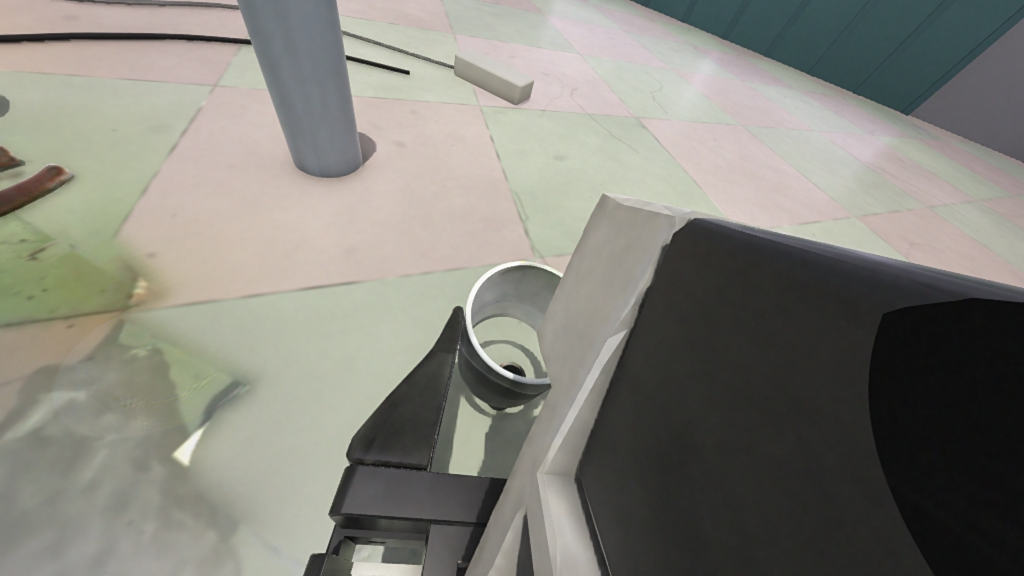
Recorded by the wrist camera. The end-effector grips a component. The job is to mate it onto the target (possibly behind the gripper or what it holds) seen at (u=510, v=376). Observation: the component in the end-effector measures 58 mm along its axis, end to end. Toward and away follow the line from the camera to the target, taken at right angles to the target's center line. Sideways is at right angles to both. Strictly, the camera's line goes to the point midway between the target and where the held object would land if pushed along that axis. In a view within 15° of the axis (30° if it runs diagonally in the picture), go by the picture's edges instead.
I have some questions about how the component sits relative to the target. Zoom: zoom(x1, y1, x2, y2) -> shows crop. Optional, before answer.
zoom(410, 270, 600, 460)
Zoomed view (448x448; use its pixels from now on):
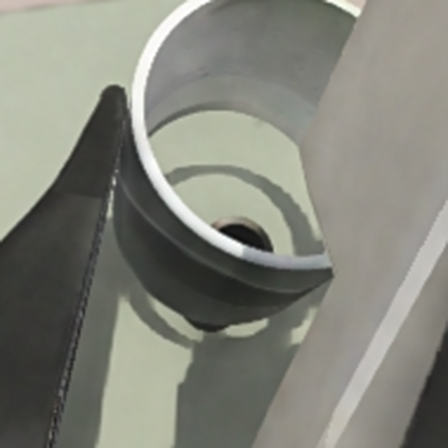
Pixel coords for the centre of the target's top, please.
[238, 250]
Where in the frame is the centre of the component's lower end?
[225, 206]
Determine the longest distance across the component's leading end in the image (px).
226
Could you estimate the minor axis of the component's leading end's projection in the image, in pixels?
215
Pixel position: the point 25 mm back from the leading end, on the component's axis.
[247, 172]
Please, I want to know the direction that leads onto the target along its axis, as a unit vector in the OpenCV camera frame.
[-0.22, 0.60, 0.77]
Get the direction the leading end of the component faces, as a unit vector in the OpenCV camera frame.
[-0.21, 0.48, 0.85]
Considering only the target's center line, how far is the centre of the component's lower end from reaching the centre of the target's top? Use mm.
6 mm
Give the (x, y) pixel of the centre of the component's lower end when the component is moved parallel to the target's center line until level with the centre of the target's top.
[220, 216]
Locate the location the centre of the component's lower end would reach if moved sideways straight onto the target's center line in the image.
[243, 241]
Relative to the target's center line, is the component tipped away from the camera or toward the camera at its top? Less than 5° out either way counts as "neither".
Toward
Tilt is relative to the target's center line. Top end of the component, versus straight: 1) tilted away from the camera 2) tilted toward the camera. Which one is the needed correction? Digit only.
1
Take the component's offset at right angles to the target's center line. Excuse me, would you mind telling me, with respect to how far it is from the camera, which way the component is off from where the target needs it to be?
Too far from the camera
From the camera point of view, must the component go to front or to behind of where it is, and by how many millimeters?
To front, 6 mm
